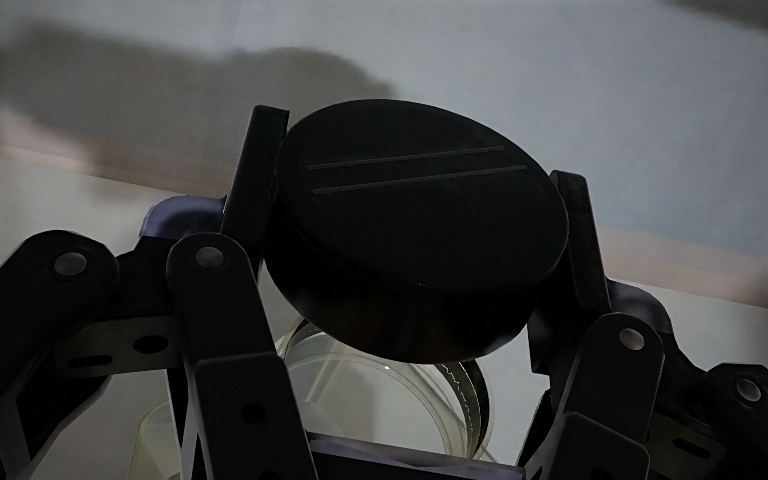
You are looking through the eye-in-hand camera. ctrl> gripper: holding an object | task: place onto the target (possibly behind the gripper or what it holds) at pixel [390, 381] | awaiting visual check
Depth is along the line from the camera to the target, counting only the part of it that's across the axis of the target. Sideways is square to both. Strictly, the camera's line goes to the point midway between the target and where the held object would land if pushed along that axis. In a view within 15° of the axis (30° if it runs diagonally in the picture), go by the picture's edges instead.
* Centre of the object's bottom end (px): (401, 256)
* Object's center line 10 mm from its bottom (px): (413, 218)
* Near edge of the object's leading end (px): (345, 347)
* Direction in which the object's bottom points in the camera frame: [-0.23, 0.74, 0.64]
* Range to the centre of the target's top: 16.9 cm

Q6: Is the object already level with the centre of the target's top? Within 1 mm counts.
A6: No
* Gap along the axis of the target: 26.7 mm
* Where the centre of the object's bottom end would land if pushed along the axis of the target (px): (360, 335)
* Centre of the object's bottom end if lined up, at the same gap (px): (435, 305)

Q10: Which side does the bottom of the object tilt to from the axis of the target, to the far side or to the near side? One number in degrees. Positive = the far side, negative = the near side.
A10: -2.1

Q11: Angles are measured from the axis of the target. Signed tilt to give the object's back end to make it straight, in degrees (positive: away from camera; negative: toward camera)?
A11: -2.1°

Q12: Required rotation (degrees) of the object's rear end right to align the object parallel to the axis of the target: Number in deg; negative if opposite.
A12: 6.9

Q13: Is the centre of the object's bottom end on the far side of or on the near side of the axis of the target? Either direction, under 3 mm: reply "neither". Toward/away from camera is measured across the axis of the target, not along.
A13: Far side
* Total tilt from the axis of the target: 7.3 deg
